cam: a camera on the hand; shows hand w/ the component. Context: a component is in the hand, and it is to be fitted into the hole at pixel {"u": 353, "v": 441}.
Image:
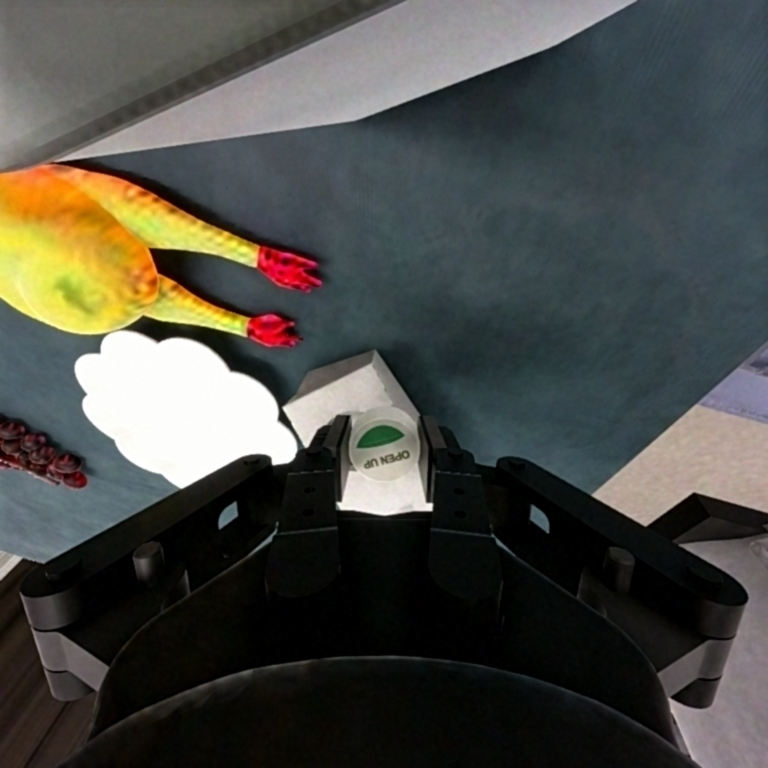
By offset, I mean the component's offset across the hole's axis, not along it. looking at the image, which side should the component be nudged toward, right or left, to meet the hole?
left
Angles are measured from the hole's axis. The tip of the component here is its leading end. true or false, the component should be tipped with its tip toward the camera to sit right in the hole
false
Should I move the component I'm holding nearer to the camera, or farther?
I should move it farther.
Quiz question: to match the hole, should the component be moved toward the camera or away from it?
Away from it
